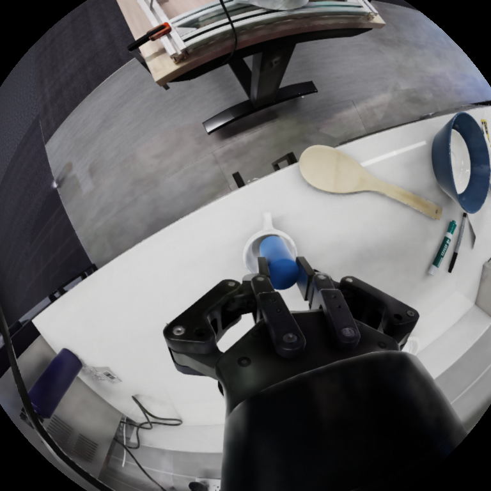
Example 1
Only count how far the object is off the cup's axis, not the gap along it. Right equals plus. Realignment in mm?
-5 mm

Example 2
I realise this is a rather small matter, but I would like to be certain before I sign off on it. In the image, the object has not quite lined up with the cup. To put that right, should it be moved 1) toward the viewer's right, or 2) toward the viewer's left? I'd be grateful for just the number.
2

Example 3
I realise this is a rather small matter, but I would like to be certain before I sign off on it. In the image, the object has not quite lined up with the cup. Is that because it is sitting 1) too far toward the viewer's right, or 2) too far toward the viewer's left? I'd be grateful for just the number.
1

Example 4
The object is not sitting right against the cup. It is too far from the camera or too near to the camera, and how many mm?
Too near to the camera, by 12 mm.

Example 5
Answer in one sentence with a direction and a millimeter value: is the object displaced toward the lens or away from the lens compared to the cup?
It is displaced 12 mm toward the lens.
